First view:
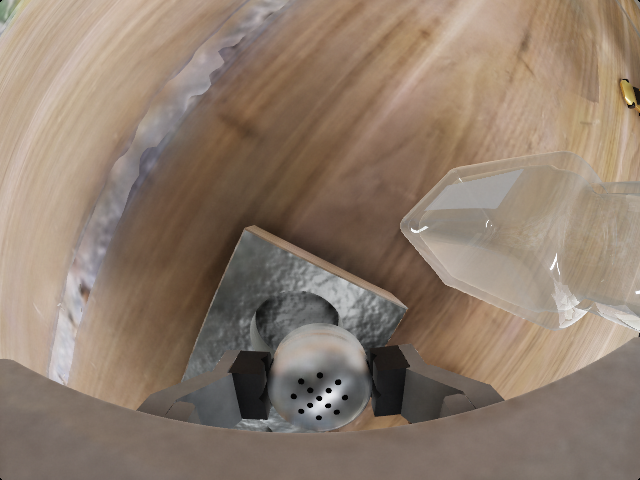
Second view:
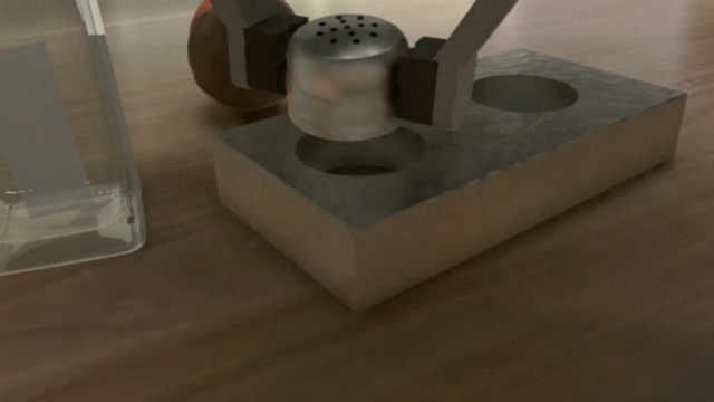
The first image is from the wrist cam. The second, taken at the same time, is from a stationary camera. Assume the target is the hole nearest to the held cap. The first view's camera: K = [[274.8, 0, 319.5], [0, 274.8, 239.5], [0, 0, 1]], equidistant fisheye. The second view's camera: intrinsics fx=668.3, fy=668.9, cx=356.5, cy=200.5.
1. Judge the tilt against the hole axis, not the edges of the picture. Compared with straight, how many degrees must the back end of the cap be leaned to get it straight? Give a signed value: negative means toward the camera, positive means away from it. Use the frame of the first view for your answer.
+9°

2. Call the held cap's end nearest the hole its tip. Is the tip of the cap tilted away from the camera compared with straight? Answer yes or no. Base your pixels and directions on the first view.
yes

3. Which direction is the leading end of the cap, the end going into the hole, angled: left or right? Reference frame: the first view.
right

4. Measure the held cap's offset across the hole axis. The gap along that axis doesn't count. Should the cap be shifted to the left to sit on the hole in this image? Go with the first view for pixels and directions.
Yes

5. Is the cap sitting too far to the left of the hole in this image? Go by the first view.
No

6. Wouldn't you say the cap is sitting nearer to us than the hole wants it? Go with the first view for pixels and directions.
No

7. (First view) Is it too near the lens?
No

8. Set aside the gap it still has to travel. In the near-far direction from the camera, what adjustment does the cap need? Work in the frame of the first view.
Move it nearer the camera.
